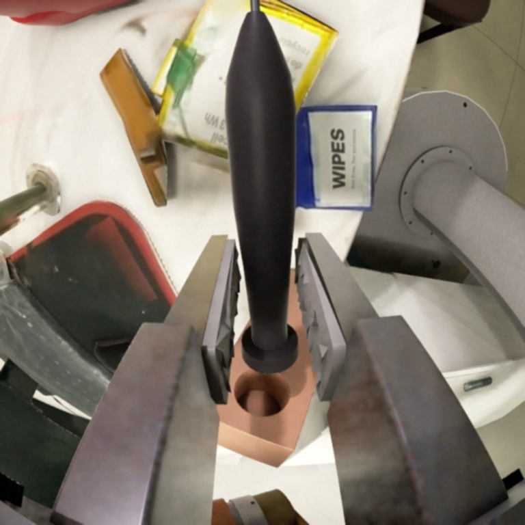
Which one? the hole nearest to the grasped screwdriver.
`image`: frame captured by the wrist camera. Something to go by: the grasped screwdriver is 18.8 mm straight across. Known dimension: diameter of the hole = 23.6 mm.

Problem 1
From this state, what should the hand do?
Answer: Swing the grasped screwdriver's back end 9.0° right and 2.2° toward the camera, pivoting on its leading end. Then push it straight in.
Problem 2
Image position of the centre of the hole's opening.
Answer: [262, 390]
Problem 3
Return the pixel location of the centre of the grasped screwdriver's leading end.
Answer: [270, 354]
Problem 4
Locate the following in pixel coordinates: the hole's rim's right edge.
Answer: [290, 396]
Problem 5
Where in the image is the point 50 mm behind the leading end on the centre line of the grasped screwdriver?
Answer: [264, 213]
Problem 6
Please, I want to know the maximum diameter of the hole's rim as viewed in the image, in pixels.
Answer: 57 px
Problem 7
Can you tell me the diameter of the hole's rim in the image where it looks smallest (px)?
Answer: 49 px
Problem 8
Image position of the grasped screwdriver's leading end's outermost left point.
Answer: [244, 351]
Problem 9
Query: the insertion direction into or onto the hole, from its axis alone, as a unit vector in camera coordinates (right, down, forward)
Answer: [-0.10, 0.80, 0.59]
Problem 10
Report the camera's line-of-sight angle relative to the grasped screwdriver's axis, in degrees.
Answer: 37.8°
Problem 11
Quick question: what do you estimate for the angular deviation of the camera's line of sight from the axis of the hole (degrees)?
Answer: 26.6°
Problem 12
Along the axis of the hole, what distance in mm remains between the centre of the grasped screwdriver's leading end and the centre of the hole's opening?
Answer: 28 mm
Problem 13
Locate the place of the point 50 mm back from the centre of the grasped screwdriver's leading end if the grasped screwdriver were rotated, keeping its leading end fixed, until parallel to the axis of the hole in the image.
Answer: [298, 221]
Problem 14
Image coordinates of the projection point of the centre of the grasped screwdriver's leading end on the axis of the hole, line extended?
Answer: [270, 355]
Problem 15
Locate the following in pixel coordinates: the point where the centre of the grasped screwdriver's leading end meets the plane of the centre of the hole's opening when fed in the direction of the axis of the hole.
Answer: [262, 390]
